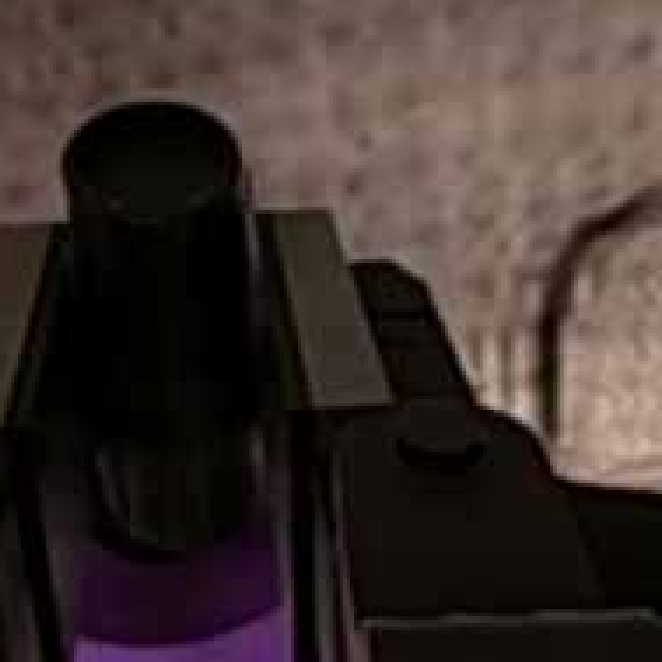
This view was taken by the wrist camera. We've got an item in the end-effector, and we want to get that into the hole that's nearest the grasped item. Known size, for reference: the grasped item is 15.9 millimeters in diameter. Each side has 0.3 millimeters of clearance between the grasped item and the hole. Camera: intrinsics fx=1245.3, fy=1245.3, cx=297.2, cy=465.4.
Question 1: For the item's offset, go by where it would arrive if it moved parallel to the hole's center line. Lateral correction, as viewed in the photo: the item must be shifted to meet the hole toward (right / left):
Left
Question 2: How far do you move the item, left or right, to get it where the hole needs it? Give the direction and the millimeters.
2.5 mm left
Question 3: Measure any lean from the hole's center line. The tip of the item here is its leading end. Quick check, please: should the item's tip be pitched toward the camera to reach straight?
Yes
